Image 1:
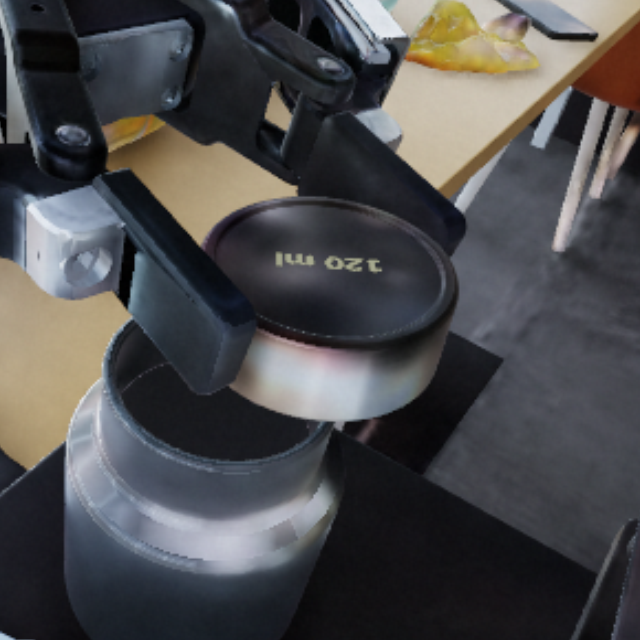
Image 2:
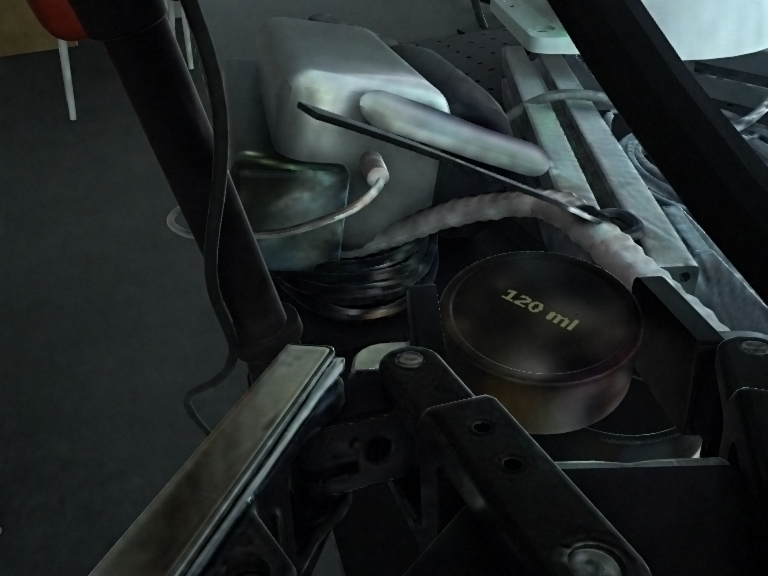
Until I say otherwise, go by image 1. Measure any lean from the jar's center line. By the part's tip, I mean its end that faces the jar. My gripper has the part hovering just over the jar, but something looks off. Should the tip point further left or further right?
Further left.
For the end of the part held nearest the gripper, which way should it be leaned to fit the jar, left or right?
right
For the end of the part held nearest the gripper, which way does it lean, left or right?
left
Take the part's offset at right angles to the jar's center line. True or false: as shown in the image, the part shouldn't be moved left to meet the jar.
False
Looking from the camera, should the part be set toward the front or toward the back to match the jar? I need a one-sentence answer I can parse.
It should be set toward the front.
